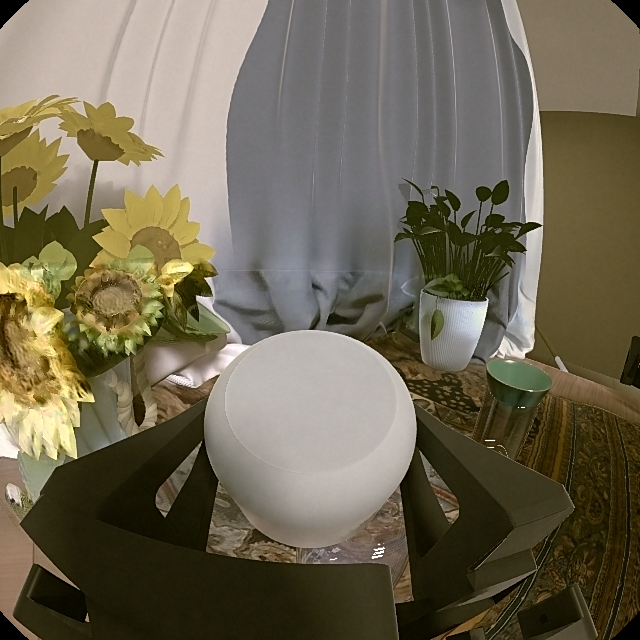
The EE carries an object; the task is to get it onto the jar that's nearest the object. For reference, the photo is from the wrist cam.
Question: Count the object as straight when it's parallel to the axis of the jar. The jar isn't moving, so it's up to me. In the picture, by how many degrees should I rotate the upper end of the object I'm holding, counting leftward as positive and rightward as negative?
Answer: 3°

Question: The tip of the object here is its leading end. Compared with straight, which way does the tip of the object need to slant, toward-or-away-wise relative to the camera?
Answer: Toward the camera

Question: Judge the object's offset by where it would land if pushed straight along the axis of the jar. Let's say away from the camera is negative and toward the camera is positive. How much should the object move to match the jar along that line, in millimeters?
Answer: -6.8 mm

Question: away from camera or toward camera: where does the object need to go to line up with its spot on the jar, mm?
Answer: away from camera, 6.8 mm

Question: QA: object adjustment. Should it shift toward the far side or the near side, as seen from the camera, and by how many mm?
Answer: Far side, 6.8 mm

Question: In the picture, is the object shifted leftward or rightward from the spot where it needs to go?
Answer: It's shifted leftward.
